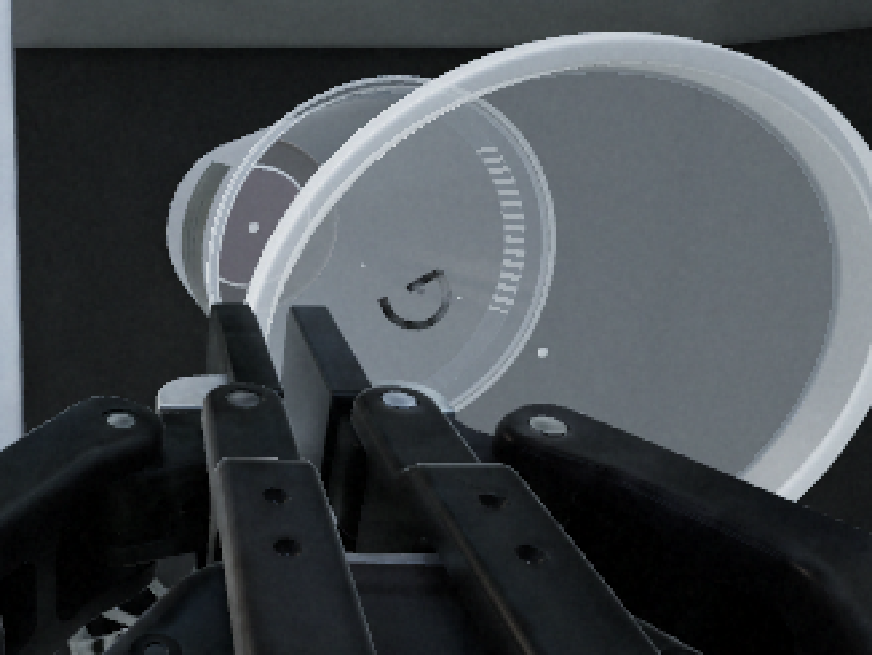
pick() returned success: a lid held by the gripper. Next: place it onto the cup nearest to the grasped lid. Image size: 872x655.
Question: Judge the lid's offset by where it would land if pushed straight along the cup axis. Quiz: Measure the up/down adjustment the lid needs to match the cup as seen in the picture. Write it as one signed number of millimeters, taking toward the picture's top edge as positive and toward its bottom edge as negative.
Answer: +8 mm
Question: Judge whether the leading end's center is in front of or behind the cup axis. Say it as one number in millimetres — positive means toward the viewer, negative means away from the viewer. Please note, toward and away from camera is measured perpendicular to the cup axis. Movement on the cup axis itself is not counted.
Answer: 20
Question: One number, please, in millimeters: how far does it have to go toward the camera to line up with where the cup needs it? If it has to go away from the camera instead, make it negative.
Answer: -20 mm
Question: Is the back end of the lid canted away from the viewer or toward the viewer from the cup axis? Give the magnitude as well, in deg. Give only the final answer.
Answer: Toward, 5.0 degrees
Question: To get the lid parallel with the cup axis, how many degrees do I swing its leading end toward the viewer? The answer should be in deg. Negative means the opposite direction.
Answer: 5.0
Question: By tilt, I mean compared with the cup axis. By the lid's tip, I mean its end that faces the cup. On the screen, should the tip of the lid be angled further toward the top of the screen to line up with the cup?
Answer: No
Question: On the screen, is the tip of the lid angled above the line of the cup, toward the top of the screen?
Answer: Yes
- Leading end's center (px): (541, 350)
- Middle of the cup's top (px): (385, 266)
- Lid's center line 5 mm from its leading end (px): (553, 360)
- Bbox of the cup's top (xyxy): [208, 75, 555, 439]
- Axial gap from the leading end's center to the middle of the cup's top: 112 mm
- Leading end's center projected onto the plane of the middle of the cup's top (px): (320, 271)
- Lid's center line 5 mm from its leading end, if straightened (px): (558, 355)
